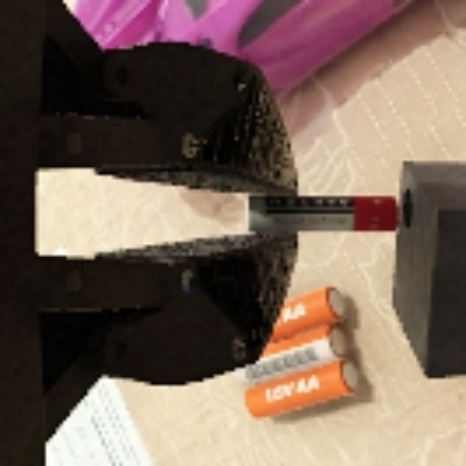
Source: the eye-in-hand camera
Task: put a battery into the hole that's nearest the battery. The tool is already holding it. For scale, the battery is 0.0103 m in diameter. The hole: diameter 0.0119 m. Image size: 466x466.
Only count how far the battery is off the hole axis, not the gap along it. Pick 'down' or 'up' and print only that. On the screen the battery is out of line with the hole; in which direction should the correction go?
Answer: up
